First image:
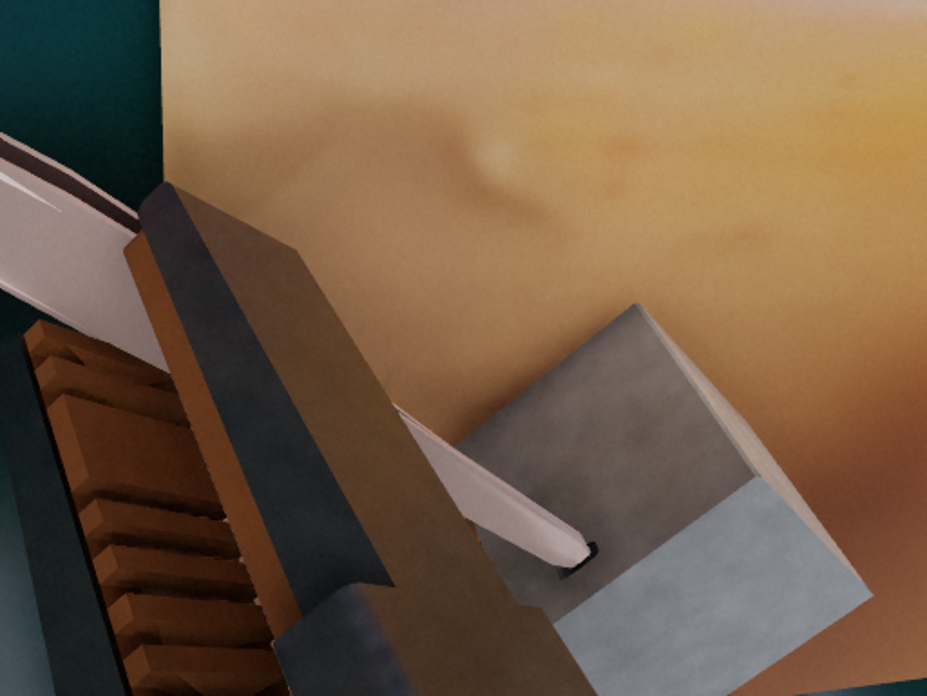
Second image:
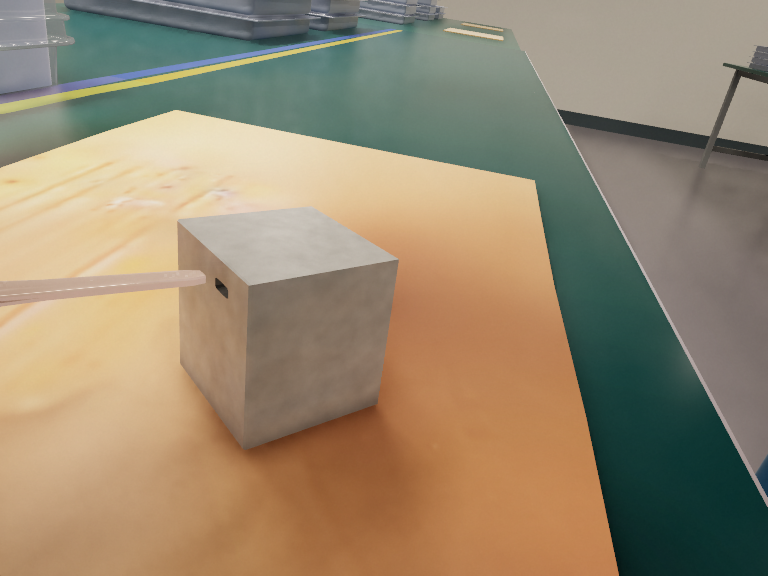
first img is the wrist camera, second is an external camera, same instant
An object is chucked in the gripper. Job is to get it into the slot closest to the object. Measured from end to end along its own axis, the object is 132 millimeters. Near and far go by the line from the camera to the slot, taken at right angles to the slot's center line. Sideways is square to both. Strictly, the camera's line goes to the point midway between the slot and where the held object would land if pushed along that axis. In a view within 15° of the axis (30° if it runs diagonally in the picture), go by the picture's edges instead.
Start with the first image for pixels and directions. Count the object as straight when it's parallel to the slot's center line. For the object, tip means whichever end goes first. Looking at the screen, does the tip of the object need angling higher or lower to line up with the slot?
Lower

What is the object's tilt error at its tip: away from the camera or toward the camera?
The tip is off by 4° away from the camera.

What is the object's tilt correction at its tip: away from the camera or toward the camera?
The tip needs 4° toward the camera.

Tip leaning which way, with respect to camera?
Away from the camera.

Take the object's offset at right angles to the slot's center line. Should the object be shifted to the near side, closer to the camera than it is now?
No

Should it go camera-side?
No.
